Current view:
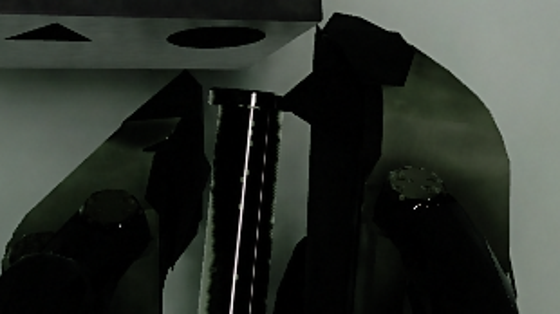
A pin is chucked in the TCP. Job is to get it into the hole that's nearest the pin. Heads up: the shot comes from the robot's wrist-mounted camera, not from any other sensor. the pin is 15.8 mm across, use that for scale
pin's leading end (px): (252, 91)
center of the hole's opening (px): (216, 37)
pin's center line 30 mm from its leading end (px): (236, 262)
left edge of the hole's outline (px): (167, 40)
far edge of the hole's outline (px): (217, 47)
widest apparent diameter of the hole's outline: 99 px
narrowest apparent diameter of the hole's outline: 21 px
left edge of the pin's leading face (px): (210, 87)
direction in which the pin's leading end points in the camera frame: [0.09, -0.97, 0.20]
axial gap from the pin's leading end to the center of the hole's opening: 9.9 mm
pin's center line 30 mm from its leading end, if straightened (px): (261, 264)
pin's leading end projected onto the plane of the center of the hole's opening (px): (250, 38)
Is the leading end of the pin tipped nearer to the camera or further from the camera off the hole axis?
nearer
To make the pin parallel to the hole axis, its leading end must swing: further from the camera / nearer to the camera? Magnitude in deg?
further, 8 deg
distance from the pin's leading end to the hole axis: 6.6 mm
